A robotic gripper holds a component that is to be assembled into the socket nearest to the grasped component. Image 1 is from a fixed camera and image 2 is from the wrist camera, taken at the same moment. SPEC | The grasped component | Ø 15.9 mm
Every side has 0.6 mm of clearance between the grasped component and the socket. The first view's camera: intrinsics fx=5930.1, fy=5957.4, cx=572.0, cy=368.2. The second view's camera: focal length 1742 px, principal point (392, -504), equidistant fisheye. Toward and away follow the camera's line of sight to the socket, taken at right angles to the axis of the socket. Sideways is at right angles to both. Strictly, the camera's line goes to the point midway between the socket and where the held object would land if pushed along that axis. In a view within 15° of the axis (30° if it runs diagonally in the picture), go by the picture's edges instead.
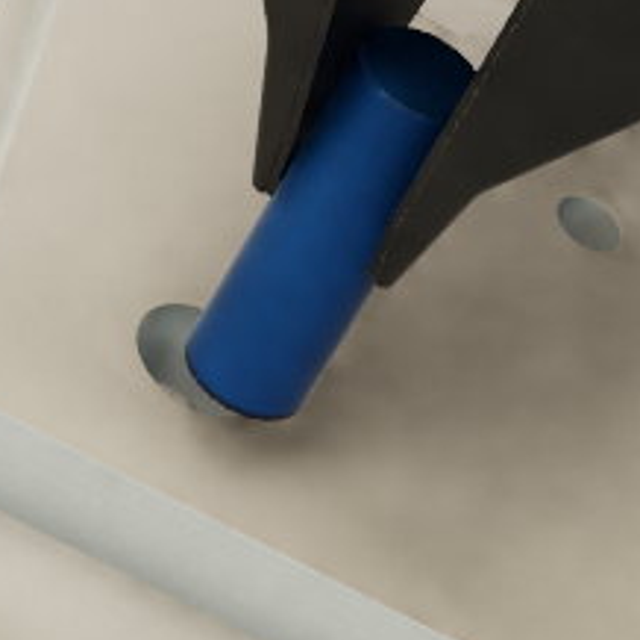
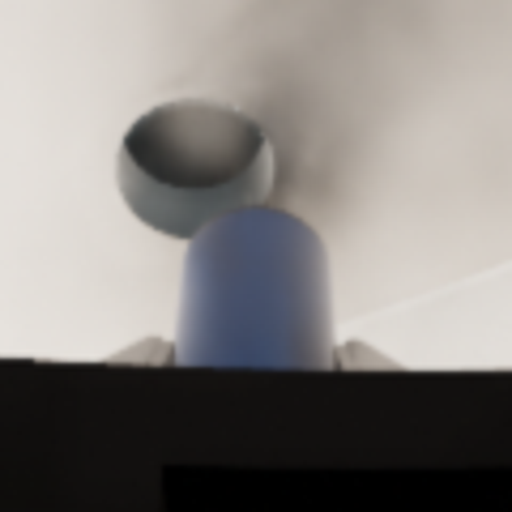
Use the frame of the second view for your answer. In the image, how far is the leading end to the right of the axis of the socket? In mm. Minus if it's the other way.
+5.8
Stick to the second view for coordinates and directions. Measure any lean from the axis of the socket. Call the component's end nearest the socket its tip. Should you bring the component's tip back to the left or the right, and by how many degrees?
The left, 4°
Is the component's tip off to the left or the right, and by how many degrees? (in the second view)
The right, 4°
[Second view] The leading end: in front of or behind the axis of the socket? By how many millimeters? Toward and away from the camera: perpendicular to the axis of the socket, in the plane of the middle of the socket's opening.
behind, 8.3 mm
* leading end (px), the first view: (244, 373)
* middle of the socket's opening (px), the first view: (202, 359)
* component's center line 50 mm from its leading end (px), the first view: (423, 74)
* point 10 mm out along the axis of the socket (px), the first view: (239, 306)
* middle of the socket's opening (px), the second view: (195, 170)
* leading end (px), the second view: (257, 270)
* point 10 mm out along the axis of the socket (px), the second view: (196, 207)
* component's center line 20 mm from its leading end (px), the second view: (254, 358)
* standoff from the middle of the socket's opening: 9.4 mm
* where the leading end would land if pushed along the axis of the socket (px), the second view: (252, 233)
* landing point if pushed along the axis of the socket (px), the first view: (209, 422)
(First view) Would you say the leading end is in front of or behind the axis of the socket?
in front
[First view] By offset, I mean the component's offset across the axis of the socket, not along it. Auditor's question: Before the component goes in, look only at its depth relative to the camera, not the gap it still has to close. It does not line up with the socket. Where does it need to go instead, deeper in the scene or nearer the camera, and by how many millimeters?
Deeper in the scene, 8.7 mm
